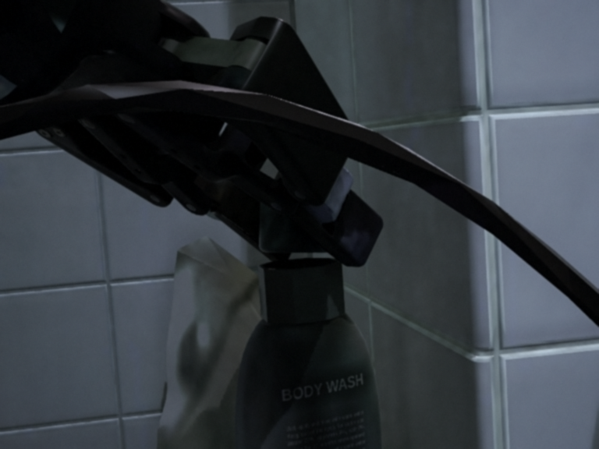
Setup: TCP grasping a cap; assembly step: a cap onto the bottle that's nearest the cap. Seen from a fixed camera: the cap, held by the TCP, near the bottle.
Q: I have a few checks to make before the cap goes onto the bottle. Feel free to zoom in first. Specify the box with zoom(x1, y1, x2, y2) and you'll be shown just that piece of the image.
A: zoom(230, 180, 410, 360)
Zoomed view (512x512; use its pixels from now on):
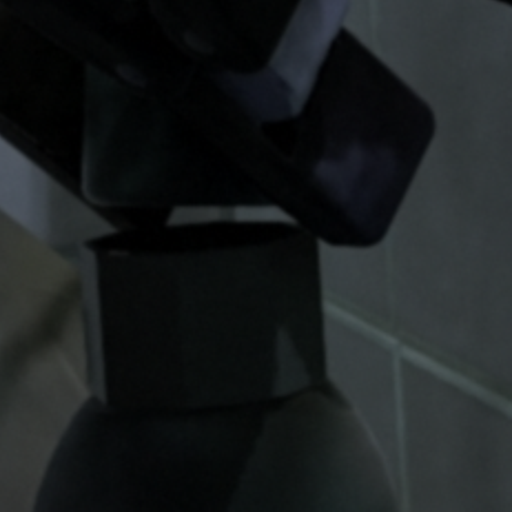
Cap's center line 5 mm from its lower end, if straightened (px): x=217, y=168
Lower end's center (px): x=220, y=206
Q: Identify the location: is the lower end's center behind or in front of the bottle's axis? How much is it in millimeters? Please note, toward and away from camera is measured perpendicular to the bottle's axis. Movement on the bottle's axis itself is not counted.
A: Unclear from this view: probably between 4 mm in front and 7 mm behind. I'd look again from closer, or from another side.
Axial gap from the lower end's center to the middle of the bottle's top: 3 mm
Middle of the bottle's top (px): x=195, y=236
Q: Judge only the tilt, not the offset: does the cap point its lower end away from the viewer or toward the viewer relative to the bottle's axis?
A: Toward
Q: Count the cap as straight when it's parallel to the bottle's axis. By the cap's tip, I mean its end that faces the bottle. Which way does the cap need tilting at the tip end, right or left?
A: Right
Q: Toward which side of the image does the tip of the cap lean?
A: Left
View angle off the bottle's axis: 83°
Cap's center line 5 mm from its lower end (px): x=221, y=168
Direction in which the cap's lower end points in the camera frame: [-0.02, 1.00, -0.01]
